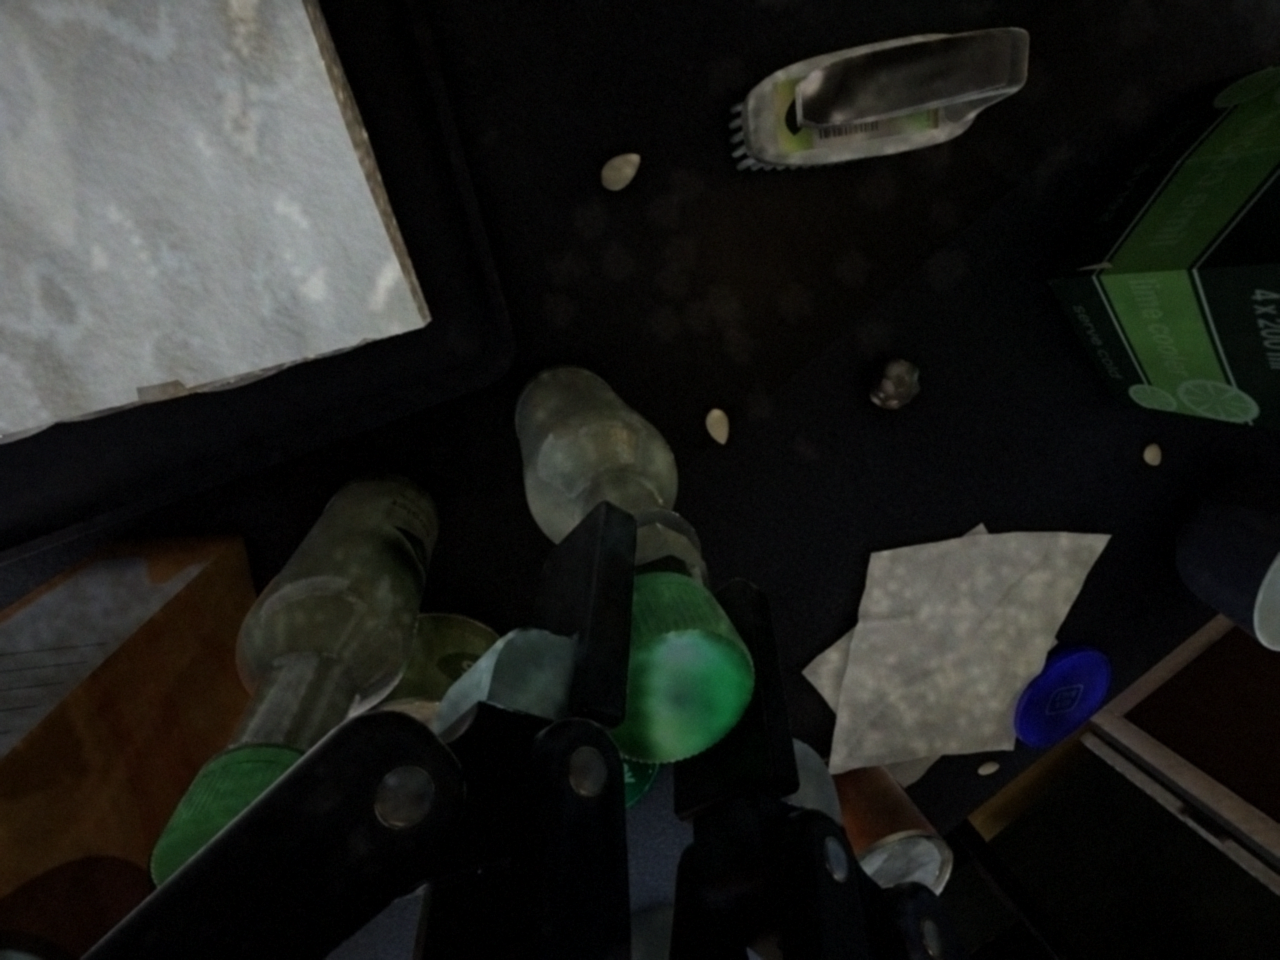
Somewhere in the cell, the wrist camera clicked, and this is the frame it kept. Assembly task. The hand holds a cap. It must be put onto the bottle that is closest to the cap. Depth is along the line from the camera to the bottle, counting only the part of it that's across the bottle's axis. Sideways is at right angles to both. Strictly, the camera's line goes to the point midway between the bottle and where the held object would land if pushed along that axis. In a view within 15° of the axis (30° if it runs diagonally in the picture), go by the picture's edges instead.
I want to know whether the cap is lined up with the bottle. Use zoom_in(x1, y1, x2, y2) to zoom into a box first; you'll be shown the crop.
zoom_in(530, 510, 780, 760)
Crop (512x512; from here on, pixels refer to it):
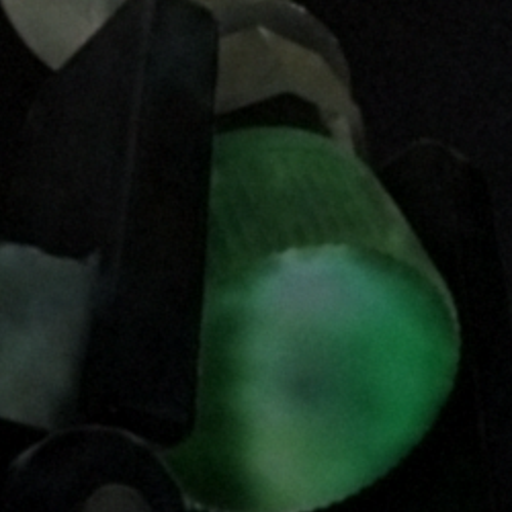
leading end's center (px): (247, 260)
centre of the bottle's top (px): (272, 175)
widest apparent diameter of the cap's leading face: 307 px
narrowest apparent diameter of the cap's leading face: 243 px
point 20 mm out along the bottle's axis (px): (340, 302)
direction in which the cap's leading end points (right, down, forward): [-0.24, -0.35, 0.91]
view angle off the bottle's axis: 35 degrees
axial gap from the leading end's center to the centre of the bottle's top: 13.6 mm
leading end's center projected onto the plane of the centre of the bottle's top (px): (210, 177)

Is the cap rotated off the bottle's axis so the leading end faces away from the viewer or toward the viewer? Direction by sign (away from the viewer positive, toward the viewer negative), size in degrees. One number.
-1

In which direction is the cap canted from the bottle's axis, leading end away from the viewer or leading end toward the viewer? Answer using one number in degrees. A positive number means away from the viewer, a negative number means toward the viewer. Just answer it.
-1

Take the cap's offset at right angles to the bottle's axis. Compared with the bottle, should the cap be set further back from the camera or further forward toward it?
Further back

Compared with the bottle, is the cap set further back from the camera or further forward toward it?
Further forward

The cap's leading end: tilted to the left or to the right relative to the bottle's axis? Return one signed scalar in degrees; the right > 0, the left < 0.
1
